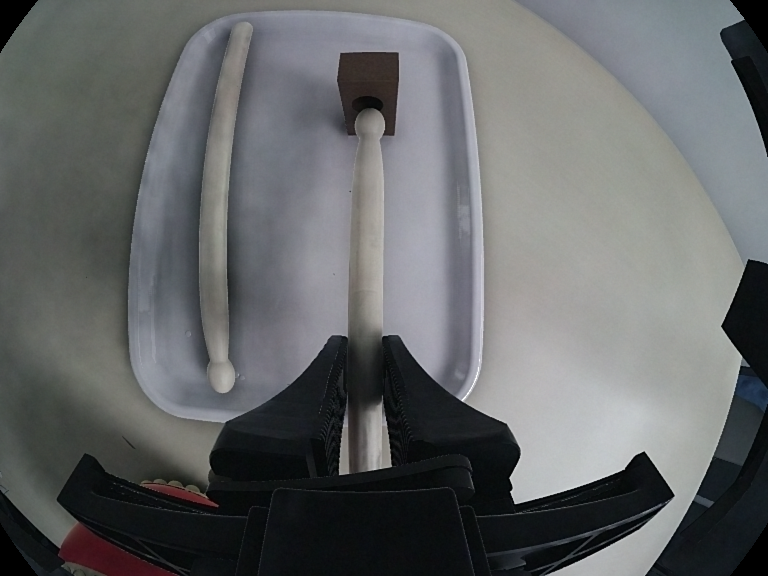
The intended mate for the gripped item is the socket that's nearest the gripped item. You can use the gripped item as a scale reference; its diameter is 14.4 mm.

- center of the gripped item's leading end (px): (370, 110)
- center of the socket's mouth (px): (367, 105)
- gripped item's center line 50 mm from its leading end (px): (367, 201)
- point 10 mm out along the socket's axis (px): (366, 121)
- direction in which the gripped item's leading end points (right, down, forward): [0.01, -1.00, 0.10]
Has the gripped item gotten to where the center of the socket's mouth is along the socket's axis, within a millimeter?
yes
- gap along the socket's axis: 1 mm
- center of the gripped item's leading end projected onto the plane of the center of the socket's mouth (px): (370, 108)
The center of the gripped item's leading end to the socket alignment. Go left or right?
left
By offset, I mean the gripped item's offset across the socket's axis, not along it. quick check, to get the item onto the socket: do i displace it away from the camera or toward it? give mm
toward the camera, 3 mm
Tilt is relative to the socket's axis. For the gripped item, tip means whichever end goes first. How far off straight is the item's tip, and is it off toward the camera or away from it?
4°, away from the camera
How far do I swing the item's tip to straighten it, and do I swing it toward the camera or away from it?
4°, toward the camera
